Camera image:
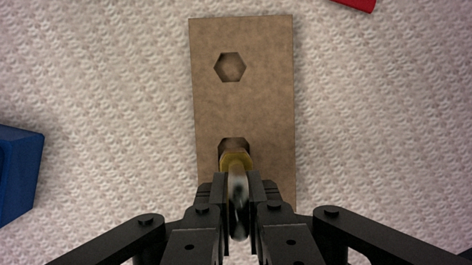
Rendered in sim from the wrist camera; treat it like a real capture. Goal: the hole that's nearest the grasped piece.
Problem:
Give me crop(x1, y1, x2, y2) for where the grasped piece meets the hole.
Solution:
crop(100, 35, 330, 265)
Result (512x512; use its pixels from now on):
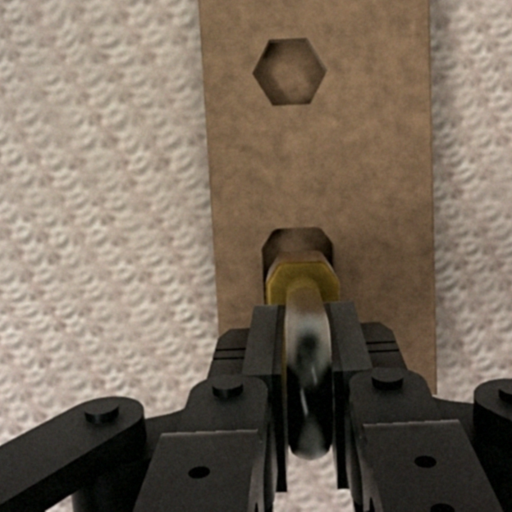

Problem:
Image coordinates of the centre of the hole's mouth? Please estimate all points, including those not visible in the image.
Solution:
[299, 291]

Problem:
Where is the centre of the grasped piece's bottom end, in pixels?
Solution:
[301, 311]

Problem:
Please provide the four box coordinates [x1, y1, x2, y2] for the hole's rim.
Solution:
[261, 227, 337, 354]

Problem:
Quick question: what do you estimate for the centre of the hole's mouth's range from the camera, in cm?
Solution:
21.8 cm

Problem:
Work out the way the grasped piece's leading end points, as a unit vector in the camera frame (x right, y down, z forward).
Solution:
[-0.02, -0.04, 1.00]

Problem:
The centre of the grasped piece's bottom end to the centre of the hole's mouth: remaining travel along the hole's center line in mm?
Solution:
Hard to tell from nearly end-on: probably 0 to 11 mm. A side view would settle it.

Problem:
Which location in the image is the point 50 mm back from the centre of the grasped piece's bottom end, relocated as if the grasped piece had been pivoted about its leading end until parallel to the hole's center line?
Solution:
[307, 370]

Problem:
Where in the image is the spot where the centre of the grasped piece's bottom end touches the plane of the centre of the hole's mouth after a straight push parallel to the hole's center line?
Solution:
[301, 306]

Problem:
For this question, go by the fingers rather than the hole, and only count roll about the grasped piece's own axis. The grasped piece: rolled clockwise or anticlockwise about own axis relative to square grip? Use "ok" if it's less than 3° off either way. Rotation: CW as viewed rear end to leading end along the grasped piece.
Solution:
ok

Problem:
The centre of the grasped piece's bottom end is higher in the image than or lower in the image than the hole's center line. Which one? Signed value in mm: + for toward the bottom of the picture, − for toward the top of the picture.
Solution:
+4.6

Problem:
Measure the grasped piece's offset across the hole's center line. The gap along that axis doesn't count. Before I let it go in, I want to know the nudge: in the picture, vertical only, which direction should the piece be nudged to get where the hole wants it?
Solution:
Up

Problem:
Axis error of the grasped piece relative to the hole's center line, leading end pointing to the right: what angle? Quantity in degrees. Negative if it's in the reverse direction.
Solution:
+1

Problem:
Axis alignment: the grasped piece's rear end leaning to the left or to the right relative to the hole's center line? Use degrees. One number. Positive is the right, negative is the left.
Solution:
-1

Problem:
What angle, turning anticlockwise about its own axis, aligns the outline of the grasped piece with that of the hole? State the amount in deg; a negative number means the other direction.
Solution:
+1

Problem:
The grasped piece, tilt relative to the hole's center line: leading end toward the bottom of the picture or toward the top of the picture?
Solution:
down

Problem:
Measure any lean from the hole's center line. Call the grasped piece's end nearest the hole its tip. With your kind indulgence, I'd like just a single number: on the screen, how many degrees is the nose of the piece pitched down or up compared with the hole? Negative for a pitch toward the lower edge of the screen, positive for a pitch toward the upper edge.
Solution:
-5°

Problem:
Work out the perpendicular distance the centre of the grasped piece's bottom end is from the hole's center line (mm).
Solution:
4.6 mm
